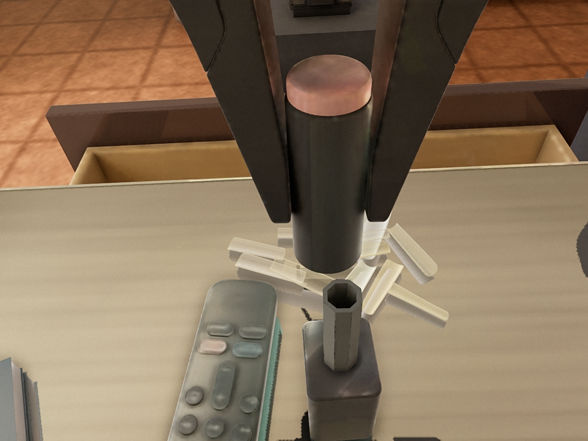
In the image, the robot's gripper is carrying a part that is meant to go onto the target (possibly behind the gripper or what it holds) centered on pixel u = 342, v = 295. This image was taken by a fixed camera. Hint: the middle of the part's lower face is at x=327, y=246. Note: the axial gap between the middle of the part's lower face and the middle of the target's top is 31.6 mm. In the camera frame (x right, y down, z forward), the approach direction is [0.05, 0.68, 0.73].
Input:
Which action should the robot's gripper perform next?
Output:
Move the part 4.4 mm right and 6.9 mm away from the camera. Then slide it straight on.
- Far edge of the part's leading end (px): x=328, y=221
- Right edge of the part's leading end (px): x=361, y=247
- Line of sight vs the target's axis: 34°
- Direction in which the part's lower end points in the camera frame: [0.05, 0.69, 0.72]
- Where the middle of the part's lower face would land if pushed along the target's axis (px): x=327, y=314
